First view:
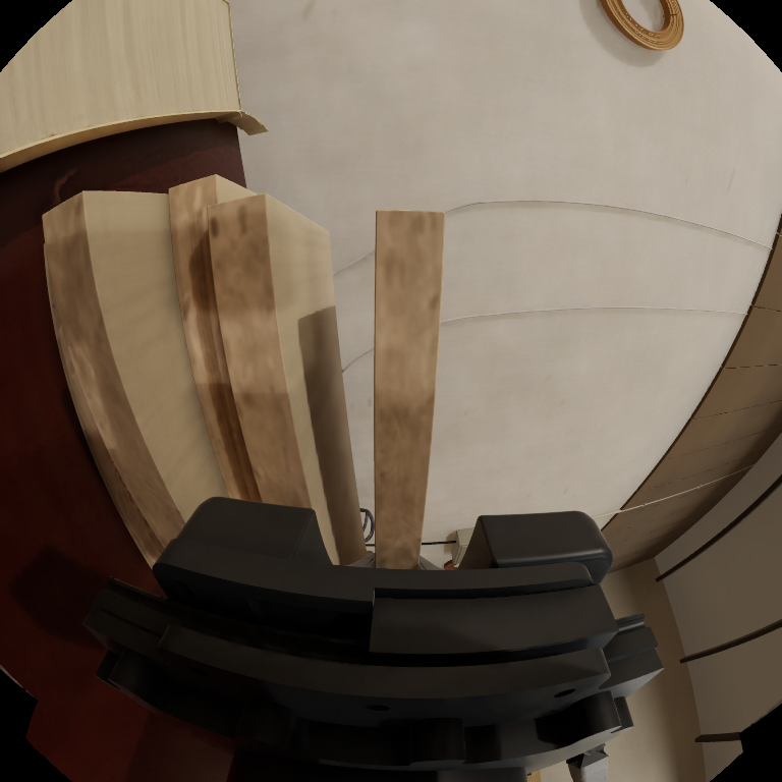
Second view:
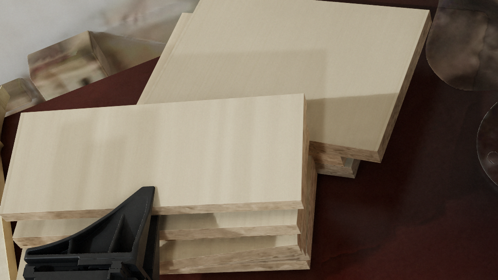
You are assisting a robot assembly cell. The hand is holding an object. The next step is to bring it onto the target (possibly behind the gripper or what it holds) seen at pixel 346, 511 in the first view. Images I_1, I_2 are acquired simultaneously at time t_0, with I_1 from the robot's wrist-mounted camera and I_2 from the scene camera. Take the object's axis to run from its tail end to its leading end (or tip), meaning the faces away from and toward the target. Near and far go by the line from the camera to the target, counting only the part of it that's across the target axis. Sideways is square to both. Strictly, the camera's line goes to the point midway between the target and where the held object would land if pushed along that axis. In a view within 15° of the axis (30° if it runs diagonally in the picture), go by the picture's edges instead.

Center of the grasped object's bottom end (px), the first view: (385, 509)
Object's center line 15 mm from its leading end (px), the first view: (412, 510)
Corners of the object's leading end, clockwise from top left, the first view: (375, 209), (396, 233), (388, 578), (377, 689)
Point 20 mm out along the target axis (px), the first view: (384, 509)
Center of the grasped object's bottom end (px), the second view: (156, 162)
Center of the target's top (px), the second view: (157, 180)
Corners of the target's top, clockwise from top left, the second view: (40, 144), (306, 122), (297, 224), (11, 238)
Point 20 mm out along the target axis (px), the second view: (150, 168)
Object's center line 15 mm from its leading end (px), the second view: (151, 154)
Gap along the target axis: 1.99 cm
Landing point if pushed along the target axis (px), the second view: (164, 174)
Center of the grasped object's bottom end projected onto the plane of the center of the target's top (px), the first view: (348, 510)
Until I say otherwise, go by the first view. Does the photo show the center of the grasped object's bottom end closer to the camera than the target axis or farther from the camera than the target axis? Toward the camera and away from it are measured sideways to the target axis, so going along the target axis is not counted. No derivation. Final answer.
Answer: Farther
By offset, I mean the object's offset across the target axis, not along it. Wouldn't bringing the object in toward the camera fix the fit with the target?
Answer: Yes
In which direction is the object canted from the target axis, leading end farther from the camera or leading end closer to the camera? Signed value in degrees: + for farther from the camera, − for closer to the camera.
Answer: 1
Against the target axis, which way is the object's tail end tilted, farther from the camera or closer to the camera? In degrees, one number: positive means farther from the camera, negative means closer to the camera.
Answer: -1
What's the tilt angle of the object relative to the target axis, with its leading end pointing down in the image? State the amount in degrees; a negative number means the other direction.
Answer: -7
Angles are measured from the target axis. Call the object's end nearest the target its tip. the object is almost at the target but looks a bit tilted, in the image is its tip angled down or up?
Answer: its tip is angled up.
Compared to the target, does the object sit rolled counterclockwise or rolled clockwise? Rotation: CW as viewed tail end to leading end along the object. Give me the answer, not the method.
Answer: Counterclockwise
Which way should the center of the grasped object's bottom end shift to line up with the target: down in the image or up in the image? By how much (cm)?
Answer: Down, 0.05 cm
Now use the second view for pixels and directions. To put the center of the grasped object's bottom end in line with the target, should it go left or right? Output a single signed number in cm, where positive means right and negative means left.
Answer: -0.83
